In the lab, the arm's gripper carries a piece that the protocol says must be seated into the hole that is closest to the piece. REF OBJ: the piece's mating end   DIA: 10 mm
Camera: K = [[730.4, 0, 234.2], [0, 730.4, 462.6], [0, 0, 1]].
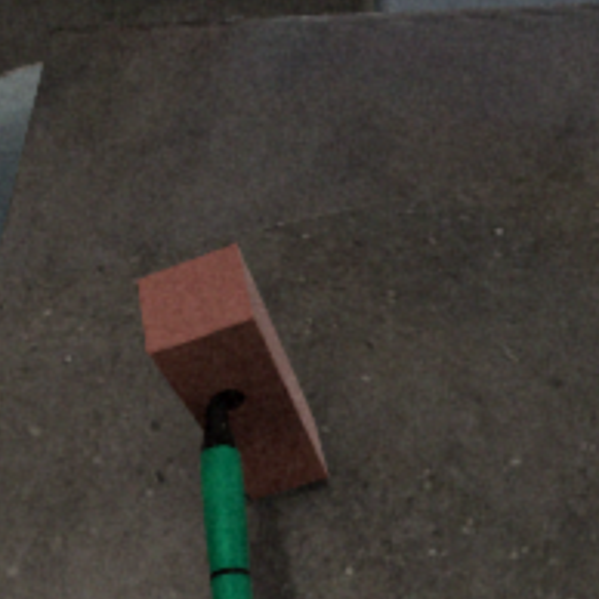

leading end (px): [215, 405]
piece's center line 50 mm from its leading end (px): [229, 563]
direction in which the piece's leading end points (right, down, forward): [-0.08, -0.86, 0.50]
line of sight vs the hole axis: 55°
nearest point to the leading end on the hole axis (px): [227, 402]
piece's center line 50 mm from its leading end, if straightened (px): [243, 561]

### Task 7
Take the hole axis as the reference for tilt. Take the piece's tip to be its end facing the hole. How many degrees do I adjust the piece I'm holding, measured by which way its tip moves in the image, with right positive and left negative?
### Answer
-4°

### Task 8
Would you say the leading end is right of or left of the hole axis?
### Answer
left

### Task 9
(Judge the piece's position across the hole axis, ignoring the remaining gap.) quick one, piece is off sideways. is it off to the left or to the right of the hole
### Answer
to the left
